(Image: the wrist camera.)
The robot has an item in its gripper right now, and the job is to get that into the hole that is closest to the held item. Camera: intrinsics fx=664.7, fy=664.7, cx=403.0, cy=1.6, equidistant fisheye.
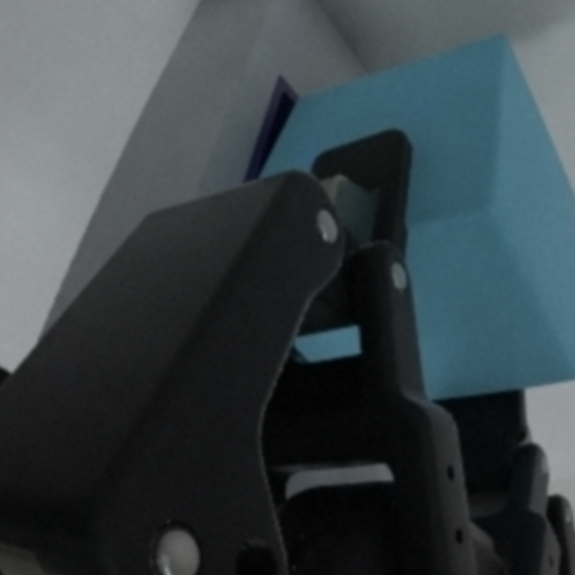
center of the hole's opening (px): (321, 241)
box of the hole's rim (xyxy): [222, 88, 388, 386]
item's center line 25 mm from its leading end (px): (408, 234)
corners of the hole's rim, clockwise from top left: (283, 88), (388, 211), (363, 386), (222, 283)
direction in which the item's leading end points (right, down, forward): [-0.89, 0.32, 0.33]
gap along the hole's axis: 5 mm
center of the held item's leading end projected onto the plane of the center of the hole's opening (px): (307, 253)

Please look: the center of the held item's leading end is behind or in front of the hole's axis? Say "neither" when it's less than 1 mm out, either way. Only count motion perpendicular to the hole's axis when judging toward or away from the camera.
in front

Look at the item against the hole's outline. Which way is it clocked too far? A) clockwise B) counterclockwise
A
